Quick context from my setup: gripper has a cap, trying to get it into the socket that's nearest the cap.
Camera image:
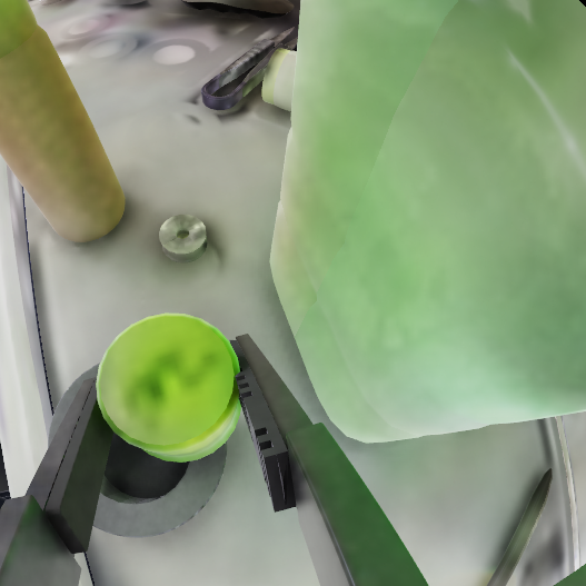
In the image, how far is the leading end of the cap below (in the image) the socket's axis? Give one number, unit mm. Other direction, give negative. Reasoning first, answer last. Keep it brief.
Leading end at x=180, y=401, socket at x=132, y=444
Gap along the axis ≈ 3.5 mm
Pushed straight in, it lands at x=181, y=403
Its miss has a component of 41.2 px toward the top of the picture
Scale that way ≈ 3.17 px/mm
Offset = 41.2 / 3.17 = 13.0 mm
Answer: -13.0
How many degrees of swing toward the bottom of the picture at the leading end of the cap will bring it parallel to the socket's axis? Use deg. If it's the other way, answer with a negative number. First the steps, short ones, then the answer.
Leading end at x=180, y=401
30 mm back along its center line: x=158, y=375
If it were straight, that would be at x=165, y=382
The difference has a component of 6.6 px toward the top of the picture
At about 4.22 px/mm, that's 6.6 / 4.22 = 1.6 mm
Its back end leans asin(1.6 / 30) = 3° that way, so its leading end points toward the bottom of the picture
Answer: -3
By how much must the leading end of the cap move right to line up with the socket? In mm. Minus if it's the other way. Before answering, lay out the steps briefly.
Leading end at x=180, y=401, socket at x=132, y=444
Gap along the axis ≈ 3.5 mm
Pushed straight in, it lands at x=181, y=403
Its miss has a component of 49.6 px right
Scale that way ≈ 3.14 px/mm
Offset = 49.6 / 3.14 = 15.8 mm
Answer: -15.8
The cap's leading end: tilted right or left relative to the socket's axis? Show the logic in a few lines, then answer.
Leading end at x=180, y=401
30 mm back along its center line: x=158, y=375
If it were straight, that would be at x=165, y=382
The difference has a component of 6.9 px left
At about 4.27 px/mm, that's 6.9 / 4.27 = 1.6 mm
Its back end leans asin(1.6 / 30) = 3° that way, so its leading end points right
Answer: right
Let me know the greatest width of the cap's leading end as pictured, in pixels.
120 px
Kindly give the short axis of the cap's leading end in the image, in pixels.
116 px
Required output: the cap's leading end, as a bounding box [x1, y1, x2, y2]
[122, 345, 241, 462]
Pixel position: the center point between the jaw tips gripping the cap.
x=170, y=377
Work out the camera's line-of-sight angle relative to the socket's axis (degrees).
14 degrees
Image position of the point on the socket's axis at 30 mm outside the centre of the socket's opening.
x=103, y=439
